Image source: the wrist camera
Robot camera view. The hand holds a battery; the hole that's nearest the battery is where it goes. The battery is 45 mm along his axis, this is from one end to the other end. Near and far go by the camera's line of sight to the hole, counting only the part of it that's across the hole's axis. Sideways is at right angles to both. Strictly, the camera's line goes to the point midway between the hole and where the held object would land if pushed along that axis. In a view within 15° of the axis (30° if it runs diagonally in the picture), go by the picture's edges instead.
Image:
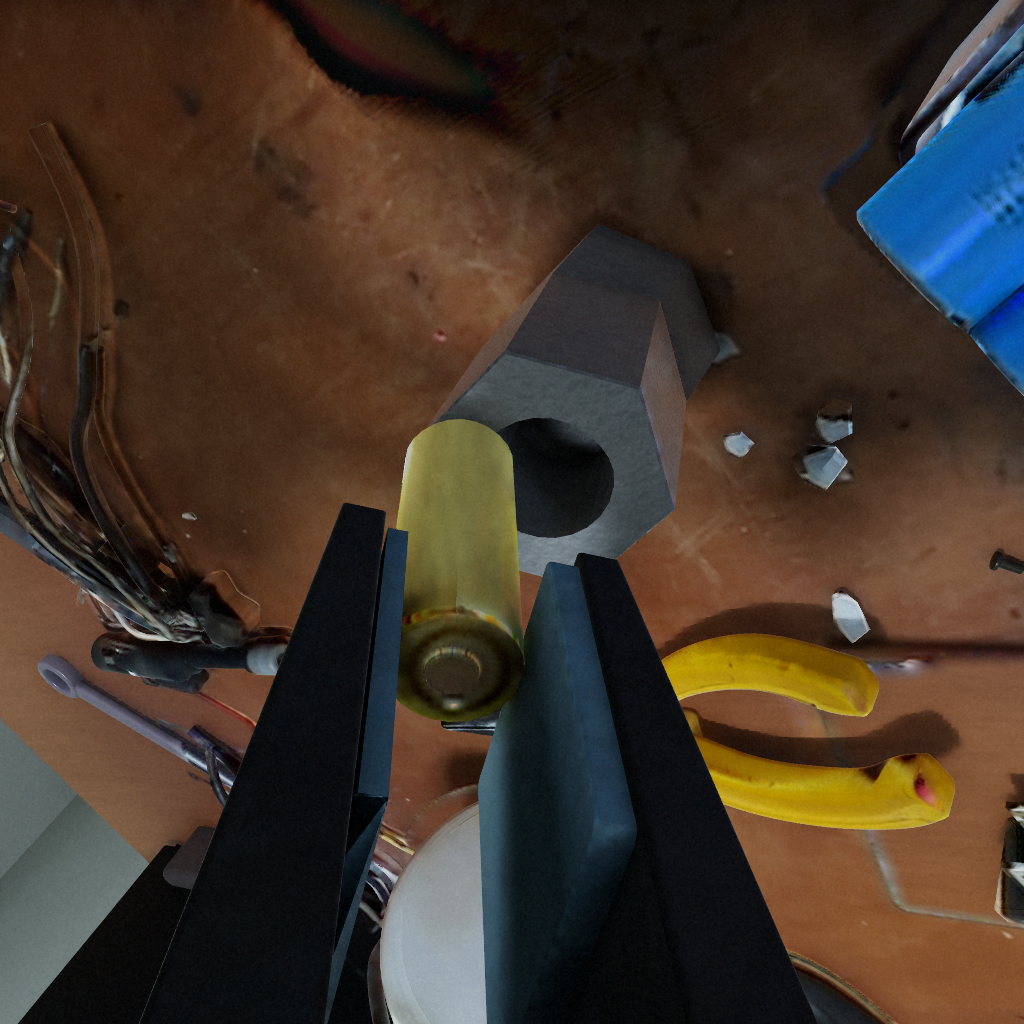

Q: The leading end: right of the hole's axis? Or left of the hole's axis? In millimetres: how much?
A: left, 11 mm
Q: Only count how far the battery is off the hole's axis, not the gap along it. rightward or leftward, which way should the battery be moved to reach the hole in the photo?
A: rightward
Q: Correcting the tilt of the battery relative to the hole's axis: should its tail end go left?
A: yes
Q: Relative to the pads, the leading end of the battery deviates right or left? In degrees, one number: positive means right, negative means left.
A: 0.5
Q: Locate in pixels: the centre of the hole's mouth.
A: [544, 476]
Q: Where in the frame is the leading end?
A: [459, 460]
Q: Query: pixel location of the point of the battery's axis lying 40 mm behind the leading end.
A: [452, 640]
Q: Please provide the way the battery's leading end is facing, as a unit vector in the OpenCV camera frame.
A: [-0.03, -0.49, 0.87]
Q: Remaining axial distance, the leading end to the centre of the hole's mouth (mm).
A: 4 mm
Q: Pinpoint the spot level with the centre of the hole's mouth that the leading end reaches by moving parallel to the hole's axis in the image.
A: [466, 448]
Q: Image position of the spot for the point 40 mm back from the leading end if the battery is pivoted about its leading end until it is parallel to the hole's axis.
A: [370, 615]
